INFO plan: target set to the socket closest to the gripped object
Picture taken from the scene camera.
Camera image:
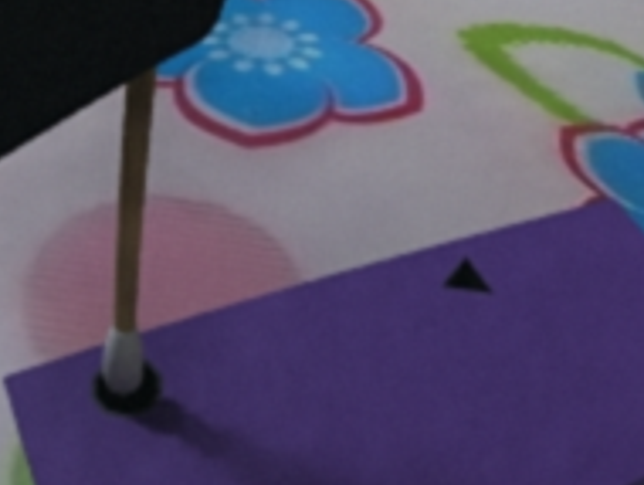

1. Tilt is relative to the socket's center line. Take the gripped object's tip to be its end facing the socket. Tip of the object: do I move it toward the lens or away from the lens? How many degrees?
Away from the lens, 3°
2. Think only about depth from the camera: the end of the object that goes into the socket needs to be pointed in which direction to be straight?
Away from the camera
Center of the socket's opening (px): (126, 386)
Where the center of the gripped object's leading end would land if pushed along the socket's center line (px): (123, 392)
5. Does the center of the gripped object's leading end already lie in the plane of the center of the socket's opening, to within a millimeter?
Yes
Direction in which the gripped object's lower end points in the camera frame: [-0.22, 0.62, 0.75]
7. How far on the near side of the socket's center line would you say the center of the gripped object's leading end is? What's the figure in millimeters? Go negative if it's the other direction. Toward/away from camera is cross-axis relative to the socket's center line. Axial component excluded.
0.6
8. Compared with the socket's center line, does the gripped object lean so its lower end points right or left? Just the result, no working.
Left
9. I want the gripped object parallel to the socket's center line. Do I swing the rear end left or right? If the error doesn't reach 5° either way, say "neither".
Left
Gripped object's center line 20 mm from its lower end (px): (128, 239)
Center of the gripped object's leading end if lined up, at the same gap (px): (126, 383)
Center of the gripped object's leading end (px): (122, 389)
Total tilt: 7°
